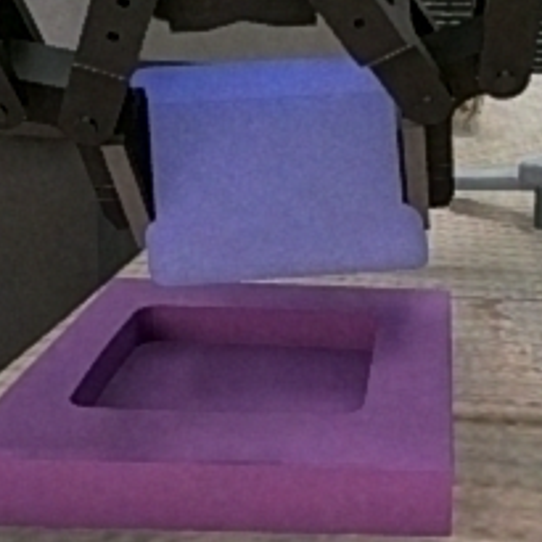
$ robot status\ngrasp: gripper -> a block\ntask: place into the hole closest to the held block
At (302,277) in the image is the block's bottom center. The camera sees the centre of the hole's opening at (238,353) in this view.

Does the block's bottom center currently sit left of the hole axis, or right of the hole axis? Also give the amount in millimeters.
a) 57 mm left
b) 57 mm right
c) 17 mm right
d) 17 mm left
c
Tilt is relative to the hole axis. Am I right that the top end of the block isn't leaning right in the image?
Yes
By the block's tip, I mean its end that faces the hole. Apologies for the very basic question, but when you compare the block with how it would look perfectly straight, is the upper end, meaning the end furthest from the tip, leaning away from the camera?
Yes
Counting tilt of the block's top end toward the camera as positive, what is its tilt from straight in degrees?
-19°
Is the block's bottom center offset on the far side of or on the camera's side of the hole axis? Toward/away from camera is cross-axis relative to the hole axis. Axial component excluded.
Far side
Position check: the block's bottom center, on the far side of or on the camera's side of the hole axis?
Far side
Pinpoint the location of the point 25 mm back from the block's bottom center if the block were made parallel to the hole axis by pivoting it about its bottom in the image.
(304,191)
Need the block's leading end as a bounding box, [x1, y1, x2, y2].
[143, 268, 427, 288]
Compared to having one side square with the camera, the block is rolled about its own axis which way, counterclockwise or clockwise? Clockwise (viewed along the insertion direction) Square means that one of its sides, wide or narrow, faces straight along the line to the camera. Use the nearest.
Clockwise
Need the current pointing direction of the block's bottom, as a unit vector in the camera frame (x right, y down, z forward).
[0.07, 1.00, -0.07]
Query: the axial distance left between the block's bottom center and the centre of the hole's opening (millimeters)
18
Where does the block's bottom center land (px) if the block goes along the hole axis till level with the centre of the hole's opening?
(301,338)
